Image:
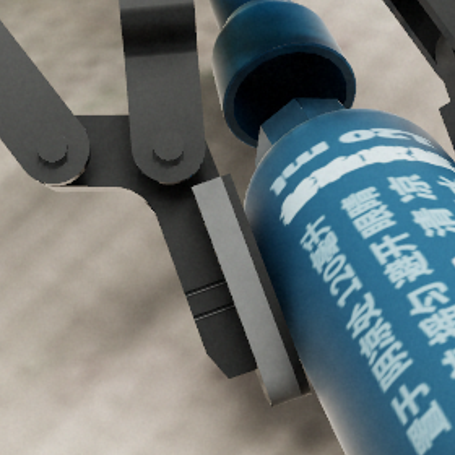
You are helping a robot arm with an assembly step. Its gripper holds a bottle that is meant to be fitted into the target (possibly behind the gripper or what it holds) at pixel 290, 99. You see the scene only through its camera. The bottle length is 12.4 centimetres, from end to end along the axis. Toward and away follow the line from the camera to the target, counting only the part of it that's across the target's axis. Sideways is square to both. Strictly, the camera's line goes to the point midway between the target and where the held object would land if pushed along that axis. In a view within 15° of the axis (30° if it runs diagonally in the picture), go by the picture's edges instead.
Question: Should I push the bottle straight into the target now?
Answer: No. Tilt the bottle's back end 5 degrees left and 13 degrees away from the camera, pivoting on its leading end. Shift the bottle 2.3 mm toward the camera. Then push it straight in.

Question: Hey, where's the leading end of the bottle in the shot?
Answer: [308, 146]

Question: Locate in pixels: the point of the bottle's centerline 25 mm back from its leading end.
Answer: [345, 202]

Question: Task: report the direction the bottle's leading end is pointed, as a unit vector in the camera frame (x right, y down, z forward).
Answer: [-0.10, -0.38, 0.92]

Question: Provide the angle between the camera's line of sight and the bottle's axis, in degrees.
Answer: 29

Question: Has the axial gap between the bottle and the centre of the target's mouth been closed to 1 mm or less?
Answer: No

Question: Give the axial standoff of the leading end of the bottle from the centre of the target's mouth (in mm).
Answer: 12.9

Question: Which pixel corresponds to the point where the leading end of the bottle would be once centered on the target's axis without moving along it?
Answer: [306, 138]

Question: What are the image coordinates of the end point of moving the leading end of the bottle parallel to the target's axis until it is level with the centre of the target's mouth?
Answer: [292, 107]

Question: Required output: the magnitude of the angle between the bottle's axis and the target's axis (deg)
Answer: 14
